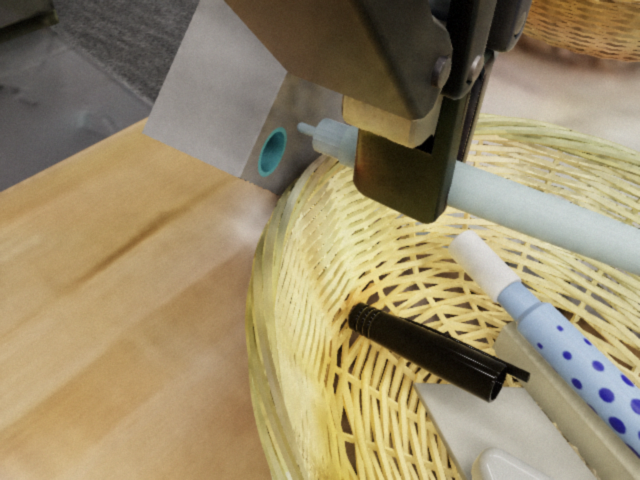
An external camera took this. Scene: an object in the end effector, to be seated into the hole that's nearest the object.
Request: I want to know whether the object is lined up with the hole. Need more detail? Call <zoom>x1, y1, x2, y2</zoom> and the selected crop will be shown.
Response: <zoom>190, 10, 380, 200</zoom>
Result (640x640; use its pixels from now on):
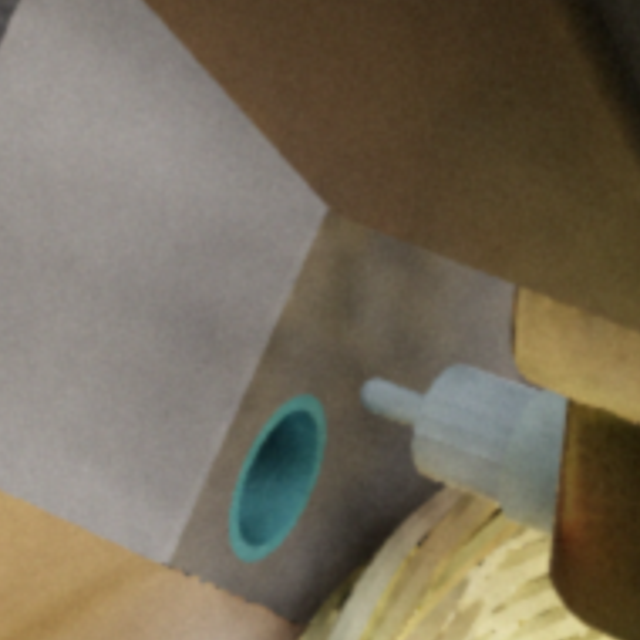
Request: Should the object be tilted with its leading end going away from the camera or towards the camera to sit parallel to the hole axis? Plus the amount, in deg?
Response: Towards, 7°
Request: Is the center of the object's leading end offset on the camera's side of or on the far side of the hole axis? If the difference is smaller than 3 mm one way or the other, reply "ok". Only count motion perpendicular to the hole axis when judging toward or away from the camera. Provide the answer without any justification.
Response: ok
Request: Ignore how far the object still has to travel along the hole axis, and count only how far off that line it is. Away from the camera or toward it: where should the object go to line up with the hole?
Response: Away from it
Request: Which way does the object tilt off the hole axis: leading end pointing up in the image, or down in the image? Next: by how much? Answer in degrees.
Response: Down, 2°
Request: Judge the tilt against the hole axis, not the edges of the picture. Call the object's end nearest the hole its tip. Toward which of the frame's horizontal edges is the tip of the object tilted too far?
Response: Toward the bottom edge
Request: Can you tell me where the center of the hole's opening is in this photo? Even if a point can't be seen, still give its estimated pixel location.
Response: [278, 479]
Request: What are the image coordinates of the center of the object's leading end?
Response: [362, 390]
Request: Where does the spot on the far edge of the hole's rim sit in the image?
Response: [306, 488]
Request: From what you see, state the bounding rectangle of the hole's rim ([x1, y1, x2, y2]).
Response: [238, 409, 317, 547]
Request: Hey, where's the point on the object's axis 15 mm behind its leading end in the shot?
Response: [518, 448]
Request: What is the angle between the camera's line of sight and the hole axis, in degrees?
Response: 66°
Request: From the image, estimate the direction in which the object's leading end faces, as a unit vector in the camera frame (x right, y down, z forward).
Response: [-0.83, -0.38, 0.41]
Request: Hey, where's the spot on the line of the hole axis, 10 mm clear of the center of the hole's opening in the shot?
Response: [381, 524]
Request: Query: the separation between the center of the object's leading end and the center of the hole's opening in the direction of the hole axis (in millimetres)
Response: 4.4 mm
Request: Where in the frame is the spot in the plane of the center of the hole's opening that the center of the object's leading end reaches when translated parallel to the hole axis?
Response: [316, 371]
